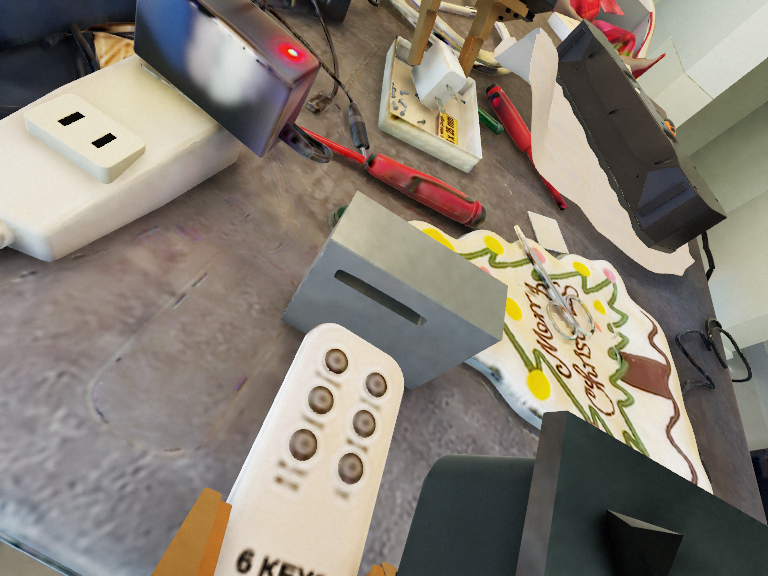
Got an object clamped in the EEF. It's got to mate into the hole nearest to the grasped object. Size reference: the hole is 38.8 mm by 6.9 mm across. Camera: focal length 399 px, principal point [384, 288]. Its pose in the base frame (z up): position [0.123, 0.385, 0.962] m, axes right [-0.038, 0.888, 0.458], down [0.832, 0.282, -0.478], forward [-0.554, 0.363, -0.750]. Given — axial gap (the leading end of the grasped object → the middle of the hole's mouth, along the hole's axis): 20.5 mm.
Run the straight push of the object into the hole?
No. Twist the object 7° counterclockwise, as seen from its tail end. Then guide it straight in.
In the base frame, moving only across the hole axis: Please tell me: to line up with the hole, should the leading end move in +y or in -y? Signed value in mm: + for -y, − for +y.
-0.5
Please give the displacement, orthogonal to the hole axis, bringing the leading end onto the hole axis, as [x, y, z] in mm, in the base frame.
[0.1, 0.5, -0.2]
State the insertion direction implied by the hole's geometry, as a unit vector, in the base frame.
[-0.96, 0.27, 0.00]
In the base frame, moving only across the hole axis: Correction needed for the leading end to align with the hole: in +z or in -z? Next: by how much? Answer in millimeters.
-z, 0.2 mm
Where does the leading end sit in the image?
[363, 342]
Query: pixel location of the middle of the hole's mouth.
[381, 298]
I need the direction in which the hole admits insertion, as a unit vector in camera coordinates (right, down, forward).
[0.27, -0.73, 0.63]
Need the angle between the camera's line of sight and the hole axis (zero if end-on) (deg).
52°
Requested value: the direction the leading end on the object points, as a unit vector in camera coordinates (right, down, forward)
[0.26, -0.73, 0.63]
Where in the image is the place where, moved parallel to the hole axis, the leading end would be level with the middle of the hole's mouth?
[380, 297]
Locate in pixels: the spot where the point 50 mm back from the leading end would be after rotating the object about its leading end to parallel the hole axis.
[304, 500]
